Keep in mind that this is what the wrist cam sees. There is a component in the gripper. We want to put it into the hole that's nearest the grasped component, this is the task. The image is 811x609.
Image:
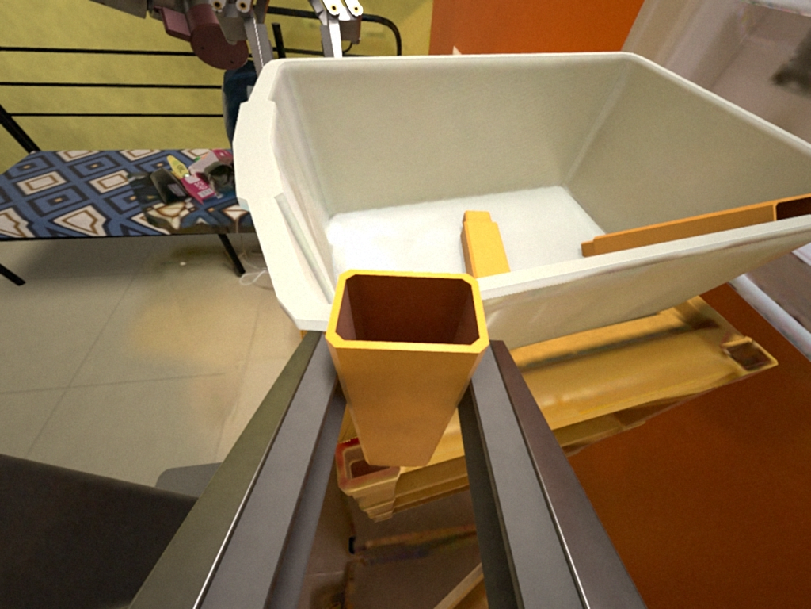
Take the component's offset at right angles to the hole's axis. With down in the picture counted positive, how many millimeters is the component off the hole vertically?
-3.4 mm
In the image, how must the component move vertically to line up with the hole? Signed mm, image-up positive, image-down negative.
-3.4 mm
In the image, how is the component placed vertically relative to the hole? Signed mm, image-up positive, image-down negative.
+3.4 mm
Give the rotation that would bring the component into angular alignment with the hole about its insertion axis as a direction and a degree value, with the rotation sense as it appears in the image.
anticlockwise 16 deg
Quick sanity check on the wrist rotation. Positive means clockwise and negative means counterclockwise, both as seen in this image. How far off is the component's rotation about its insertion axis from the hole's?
16°
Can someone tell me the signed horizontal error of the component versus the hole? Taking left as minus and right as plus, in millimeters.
+18.0 mm
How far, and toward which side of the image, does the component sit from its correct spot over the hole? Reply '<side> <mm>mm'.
right 18.0mm
